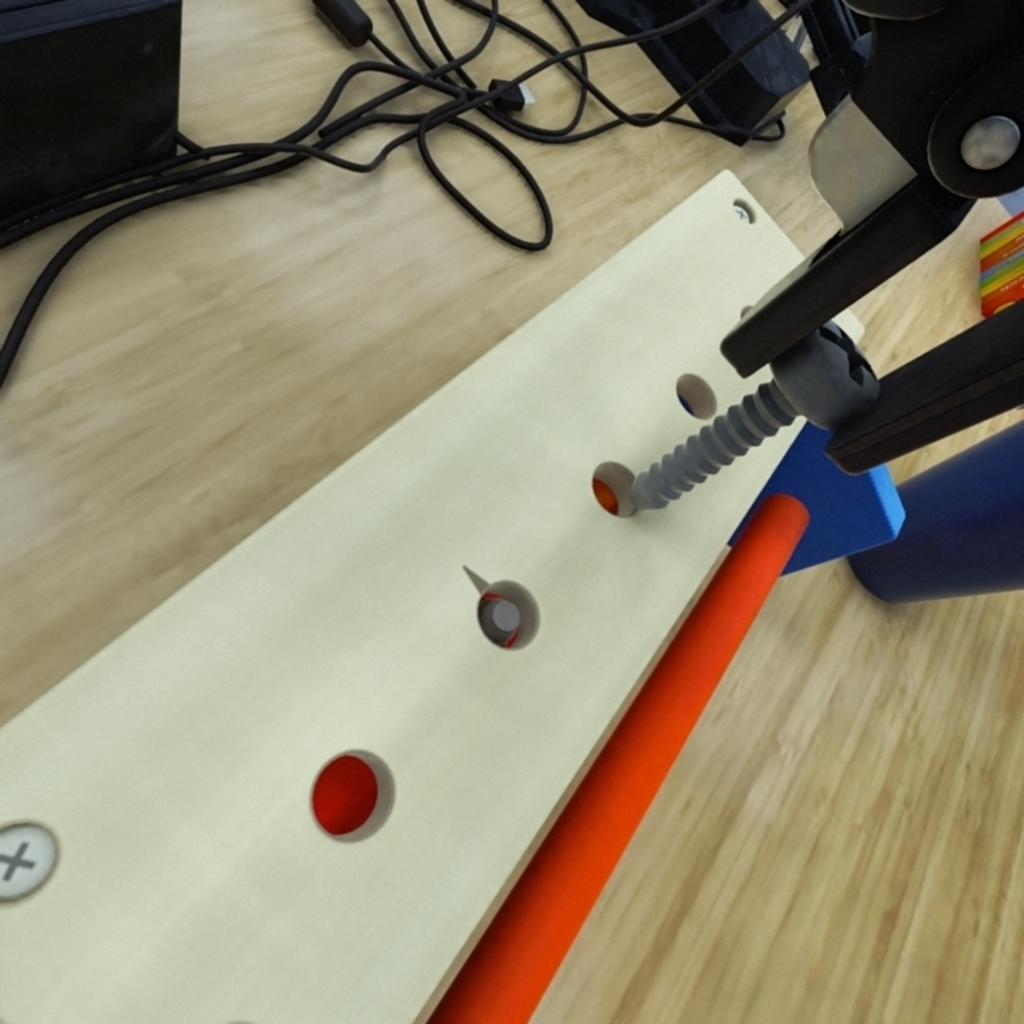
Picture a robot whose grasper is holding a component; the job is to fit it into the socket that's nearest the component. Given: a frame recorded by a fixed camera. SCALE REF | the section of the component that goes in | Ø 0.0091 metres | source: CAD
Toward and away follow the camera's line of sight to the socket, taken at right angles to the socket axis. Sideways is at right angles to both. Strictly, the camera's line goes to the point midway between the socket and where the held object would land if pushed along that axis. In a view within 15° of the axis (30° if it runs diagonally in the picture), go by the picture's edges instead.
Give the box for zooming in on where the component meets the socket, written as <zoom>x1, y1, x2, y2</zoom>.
<zoom>590, 390, 780, 580</zoom>
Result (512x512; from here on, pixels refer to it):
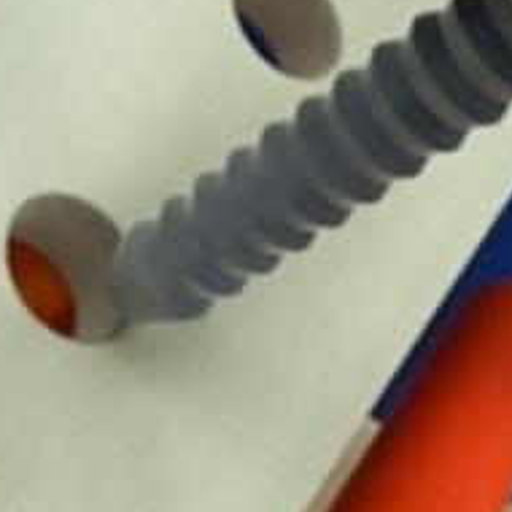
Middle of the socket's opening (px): [73, 266]
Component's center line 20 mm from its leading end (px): [320, 164]
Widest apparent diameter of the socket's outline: 151 px
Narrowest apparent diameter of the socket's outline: 113 px
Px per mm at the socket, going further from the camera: 9.3
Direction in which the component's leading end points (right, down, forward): [-0.56, 0.47, 0.68]
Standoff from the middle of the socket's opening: 2.7 mm
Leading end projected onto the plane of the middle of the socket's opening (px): [110, 308]
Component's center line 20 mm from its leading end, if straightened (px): [299, 198]
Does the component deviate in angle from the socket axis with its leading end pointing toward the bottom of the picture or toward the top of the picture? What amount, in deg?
4° down
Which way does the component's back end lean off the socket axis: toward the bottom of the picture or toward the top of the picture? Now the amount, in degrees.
4° up
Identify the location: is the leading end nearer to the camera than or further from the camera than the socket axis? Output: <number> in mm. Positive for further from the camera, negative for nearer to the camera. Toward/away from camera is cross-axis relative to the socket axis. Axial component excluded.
1.0
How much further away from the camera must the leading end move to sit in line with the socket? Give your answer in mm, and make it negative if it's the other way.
-1.0
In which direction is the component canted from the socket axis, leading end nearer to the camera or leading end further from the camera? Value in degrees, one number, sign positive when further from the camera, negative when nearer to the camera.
-13
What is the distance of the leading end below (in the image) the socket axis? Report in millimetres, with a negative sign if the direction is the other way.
4.4
